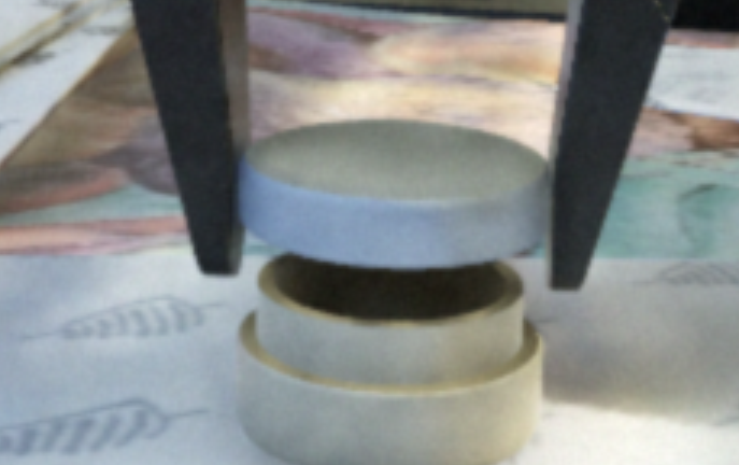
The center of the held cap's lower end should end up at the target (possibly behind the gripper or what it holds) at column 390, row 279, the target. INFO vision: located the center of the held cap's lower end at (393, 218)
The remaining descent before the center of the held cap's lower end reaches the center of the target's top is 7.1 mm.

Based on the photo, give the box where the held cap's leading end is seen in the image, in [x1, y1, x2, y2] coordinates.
[238, 176, 548, 270]
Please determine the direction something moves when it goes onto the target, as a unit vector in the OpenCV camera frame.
[-0.02, 0.99, 0.17]
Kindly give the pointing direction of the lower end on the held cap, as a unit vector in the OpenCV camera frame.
[-0.03, 0.98, 0.18]
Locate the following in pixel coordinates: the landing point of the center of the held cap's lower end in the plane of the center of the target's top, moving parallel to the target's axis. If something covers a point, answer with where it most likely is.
(392, 271)
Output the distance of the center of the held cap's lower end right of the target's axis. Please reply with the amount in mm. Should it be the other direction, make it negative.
0
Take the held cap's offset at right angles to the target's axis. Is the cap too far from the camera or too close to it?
Too far from the camera, by 3 mm.
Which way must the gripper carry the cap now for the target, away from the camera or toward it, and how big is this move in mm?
Toward the camera, 3 mm.
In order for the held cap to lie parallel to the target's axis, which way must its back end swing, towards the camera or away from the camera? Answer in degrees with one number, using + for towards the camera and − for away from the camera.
-1
